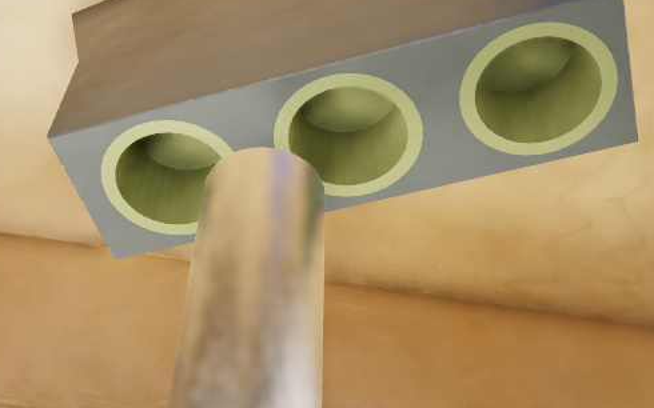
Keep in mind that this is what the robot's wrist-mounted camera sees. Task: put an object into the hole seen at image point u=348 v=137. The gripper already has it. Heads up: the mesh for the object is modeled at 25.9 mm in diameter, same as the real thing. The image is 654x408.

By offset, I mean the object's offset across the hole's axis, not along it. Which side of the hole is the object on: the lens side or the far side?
the lens side
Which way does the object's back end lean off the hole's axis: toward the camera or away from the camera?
away
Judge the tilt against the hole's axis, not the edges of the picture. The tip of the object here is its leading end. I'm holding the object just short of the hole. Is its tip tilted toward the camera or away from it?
Toward the camera.
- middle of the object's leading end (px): (264, 188)
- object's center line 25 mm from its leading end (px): (257, 278)
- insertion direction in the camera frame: [0.02, -0.57, 0.82]
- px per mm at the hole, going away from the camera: 3.3
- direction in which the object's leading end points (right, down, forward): [0.05, -0.66, 0.75]
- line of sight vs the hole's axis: 34.4 degrees
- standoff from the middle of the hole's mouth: 31 mm
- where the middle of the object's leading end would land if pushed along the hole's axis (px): (269, 111)
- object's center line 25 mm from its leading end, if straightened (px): (259, 268)
